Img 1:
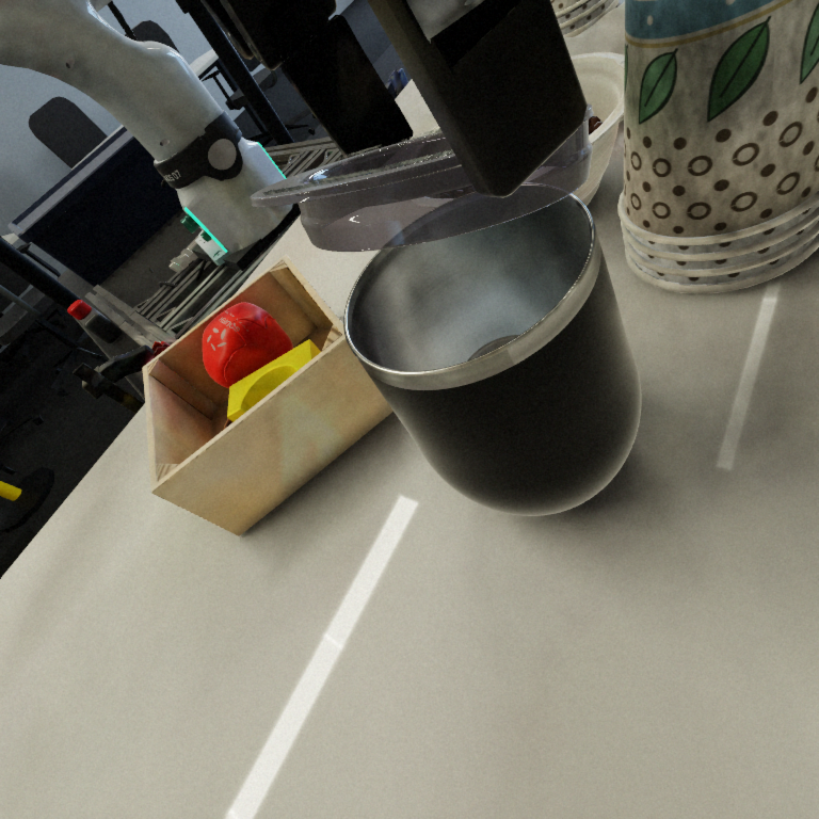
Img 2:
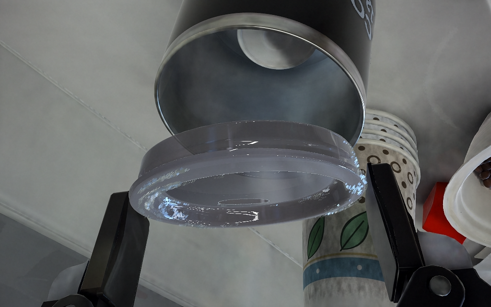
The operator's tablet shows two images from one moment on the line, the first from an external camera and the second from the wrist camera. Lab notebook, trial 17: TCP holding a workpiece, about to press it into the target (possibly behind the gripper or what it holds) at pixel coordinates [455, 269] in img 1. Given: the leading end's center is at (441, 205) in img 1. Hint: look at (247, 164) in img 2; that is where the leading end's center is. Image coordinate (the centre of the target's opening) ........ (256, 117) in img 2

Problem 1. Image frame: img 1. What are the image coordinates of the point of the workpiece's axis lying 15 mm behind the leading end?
(430, 143)
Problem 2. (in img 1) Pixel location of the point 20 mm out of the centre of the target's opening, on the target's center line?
(427, 212)
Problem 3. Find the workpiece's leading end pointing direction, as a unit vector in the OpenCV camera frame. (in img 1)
[0.22, 0.81, 0.54]
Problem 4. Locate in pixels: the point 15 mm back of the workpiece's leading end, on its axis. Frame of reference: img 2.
(250, 205)
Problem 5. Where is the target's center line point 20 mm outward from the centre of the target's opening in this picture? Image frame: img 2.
(247, 158)
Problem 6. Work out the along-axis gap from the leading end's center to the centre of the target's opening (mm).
19.4 mm
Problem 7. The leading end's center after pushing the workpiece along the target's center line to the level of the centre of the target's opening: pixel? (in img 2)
(256, 124)
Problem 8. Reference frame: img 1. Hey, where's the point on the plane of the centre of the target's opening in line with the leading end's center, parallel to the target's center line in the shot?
(466, 262)
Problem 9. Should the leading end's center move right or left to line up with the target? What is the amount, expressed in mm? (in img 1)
left, 4.0 mm
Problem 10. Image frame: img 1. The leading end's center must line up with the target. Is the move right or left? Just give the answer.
left
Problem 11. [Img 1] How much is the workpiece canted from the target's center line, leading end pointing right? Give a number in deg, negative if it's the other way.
-16
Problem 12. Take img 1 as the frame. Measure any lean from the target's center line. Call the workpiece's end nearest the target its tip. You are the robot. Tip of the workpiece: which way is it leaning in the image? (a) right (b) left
b
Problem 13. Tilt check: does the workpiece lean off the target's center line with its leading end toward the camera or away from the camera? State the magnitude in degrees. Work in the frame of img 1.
toward, 16°
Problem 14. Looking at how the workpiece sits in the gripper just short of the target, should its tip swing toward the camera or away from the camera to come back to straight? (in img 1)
Its tip should swing 16° away from the camera.
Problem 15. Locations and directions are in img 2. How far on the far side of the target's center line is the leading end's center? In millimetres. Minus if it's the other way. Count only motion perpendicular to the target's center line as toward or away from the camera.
+4.0
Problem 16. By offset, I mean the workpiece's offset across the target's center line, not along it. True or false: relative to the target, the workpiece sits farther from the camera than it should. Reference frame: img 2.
True
